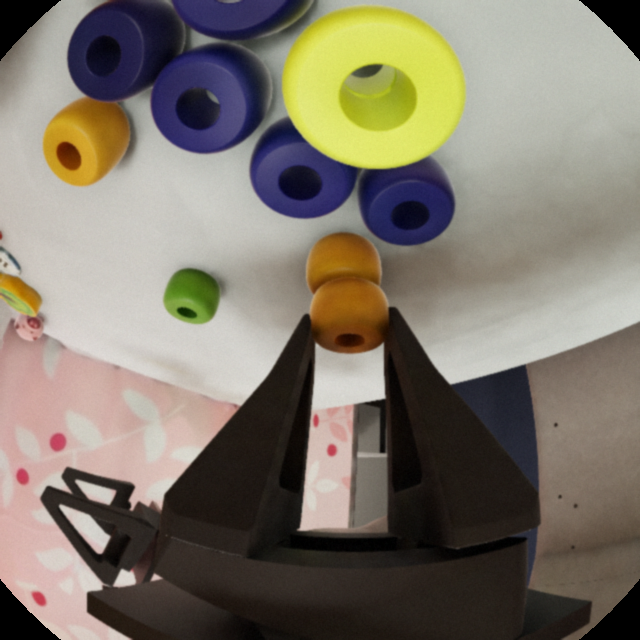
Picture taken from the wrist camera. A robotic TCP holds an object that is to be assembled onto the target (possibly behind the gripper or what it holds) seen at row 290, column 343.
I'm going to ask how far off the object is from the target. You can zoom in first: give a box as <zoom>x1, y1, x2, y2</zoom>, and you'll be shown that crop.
<zoom>250, 250, 400, 400</zoom>
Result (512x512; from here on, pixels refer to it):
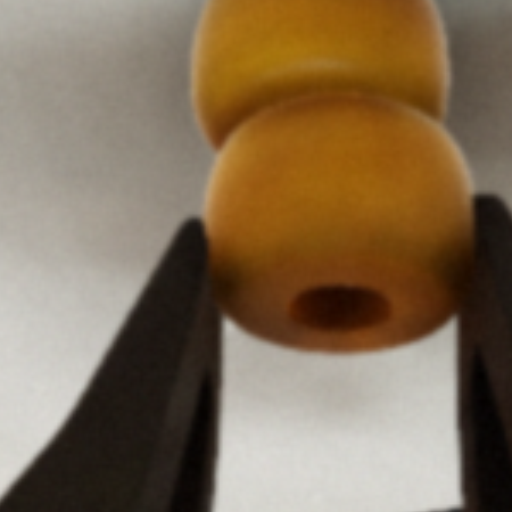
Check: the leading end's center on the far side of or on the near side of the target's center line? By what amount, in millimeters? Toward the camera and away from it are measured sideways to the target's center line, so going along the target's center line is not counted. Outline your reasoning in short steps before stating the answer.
Leading end at (339, 157), target at (318, 137)
Gap along the axis ≈ 0.2 mm
Pushed straight on, it lands at (339, 155)
Its miss has a component of 18.3 px to the far side
Scale that way ≈ 5.24 px/mm
Offset = 18.3 / 5.24 = 3.5 mm
=> Far side, 3.5 mm
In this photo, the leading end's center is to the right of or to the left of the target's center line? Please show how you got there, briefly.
Leading end at (339, 157), target at (318, 137)
Gap along the axis ≈ 0.2 mm
Pushed straight on, it lands at (339, 155)
Its miss has a component of 21.7 px right
Scale that way ≈ 9.24 px/mm
Offset = 21.7 / 9.24 = 2.3 mm
=> Right
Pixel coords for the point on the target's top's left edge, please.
(200, 135)
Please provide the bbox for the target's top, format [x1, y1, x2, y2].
[201, 62, 436, 198]
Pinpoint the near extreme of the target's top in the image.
(318, 61)
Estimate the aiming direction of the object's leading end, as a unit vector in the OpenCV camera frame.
[0.05, -0.87, 0.49]
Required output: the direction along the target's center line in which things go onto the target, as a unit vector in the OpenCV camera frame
[0.06, -0.87, 0.48]
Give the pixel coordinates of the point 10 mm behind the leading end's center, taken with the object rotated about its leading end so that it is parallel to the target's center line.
(338, 237)
